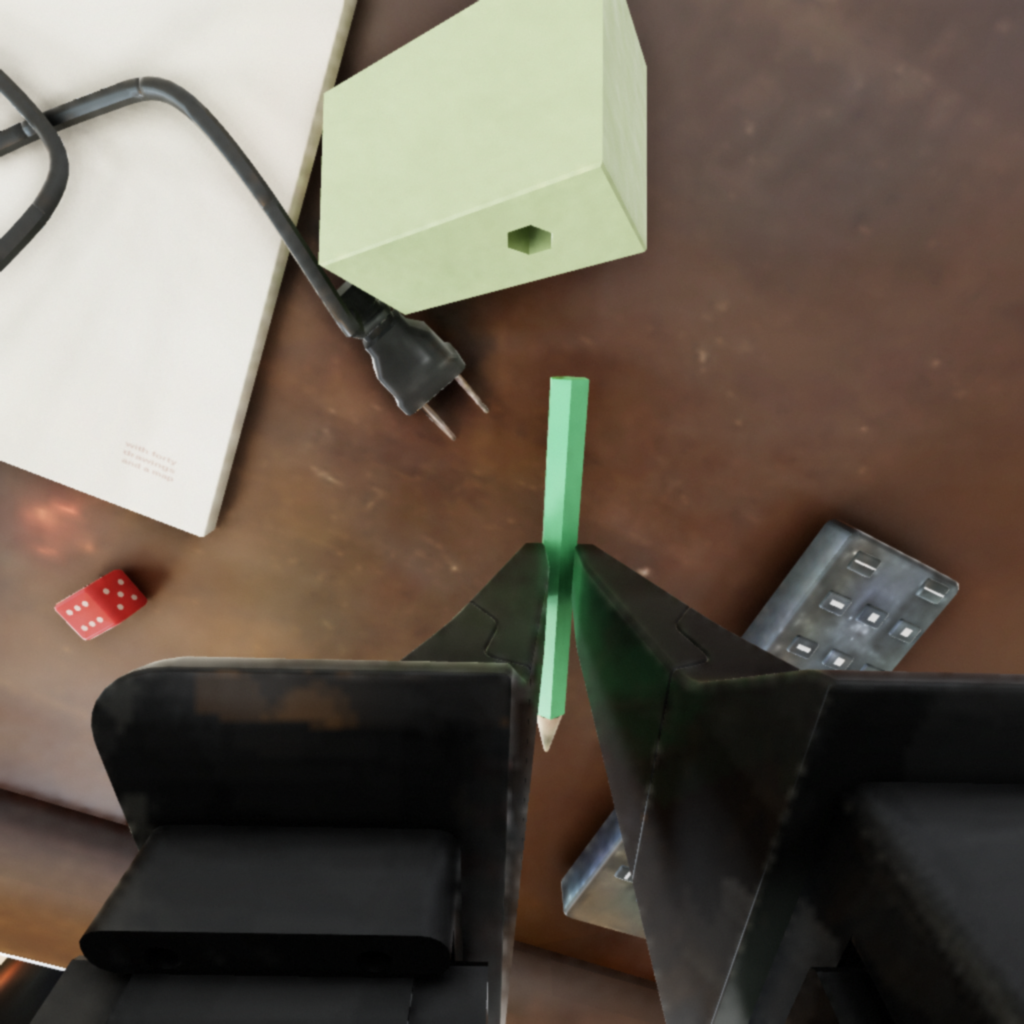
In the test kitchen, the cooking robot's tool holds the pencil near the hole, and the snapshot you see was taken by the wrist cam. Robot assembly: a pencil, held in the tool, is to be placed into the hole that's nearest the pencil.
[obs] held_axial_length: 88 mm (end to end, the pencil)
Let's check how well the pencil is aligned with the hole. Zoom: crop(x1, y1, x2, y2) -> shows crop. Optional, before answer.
crop(390, 110, 790, 510)
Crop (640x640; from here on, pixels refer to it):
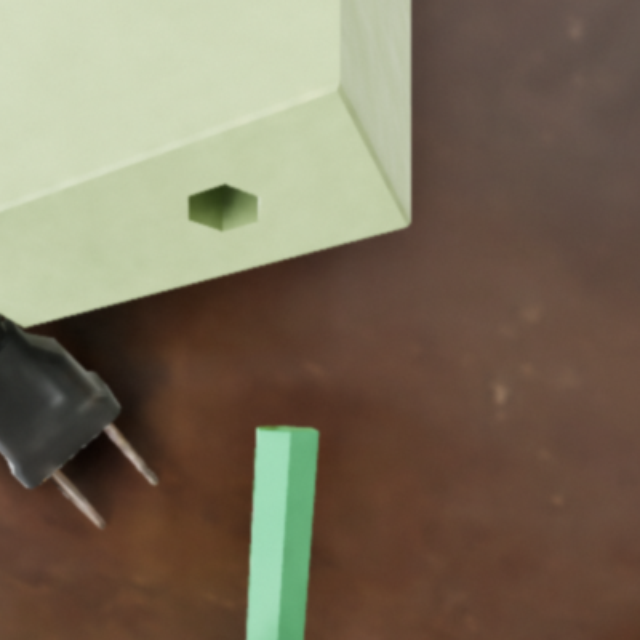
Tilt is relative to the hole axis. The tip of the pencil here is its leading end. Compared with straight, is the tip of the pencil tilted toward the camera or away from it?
The tip is tilted 21.9° toward the camera.
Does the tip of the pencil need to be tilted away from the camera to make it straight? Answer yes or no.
yes
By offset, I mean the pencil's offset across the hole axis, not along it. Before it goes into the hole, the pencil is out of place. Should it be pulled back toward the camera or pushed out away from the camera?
Pulled back
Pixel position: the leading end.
(287, 428)
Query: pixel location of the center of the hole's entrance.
(223, 209)
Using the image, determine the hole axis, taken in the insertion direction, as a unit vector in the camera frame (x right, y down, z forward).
[0.01, -1.00, 0.05]
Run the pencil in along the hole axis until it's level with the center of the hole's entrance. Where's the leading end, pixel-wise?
(288, 254)
